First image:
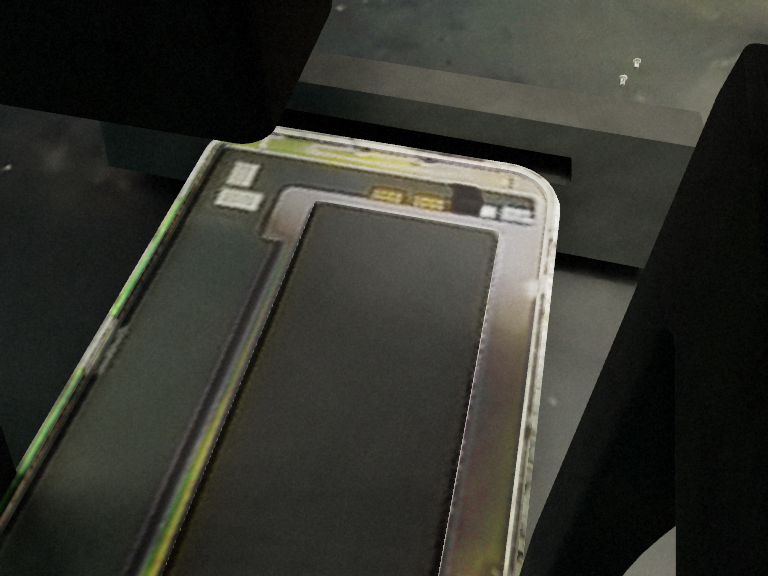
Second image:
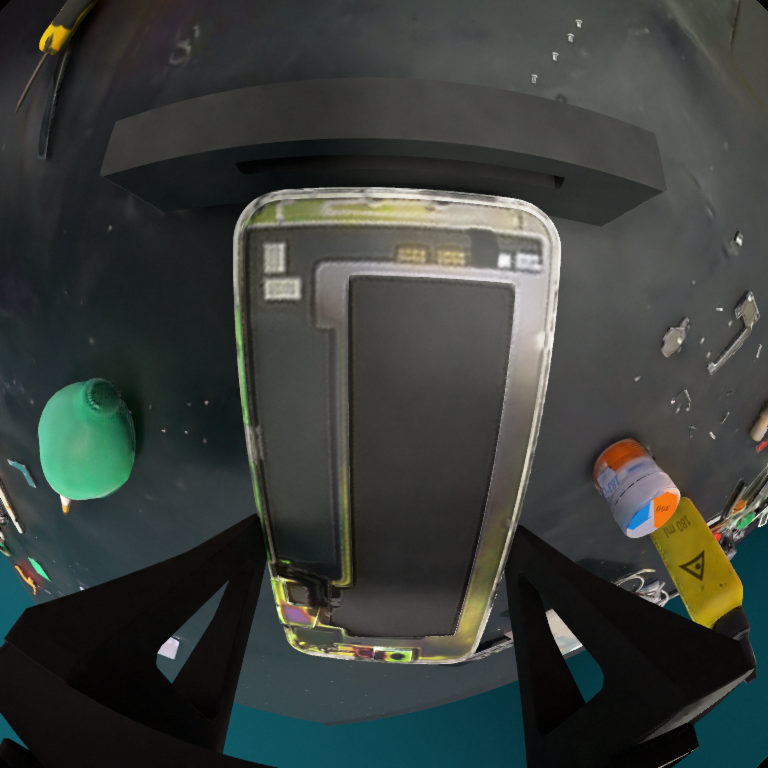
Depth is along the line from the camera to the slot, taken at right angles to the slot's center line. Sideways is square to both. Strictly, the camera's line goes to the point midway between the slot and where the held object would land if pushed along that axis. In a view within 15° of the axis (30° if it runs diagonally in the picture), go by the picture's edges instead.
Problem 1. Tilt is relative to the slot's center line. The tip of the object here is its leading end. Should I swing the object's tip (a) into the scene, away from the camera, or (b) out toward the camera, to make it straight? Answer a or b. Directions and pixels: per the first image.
a

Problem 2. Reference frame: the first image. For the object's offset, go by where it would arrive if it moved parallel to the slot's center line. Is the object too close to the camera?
Yes.

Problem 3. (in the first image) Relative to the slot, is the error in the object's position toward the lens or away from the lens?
Toward the lens

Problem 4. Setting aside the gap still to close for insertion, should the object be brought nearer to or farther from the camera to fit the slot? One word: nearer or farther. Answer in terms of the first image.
farther
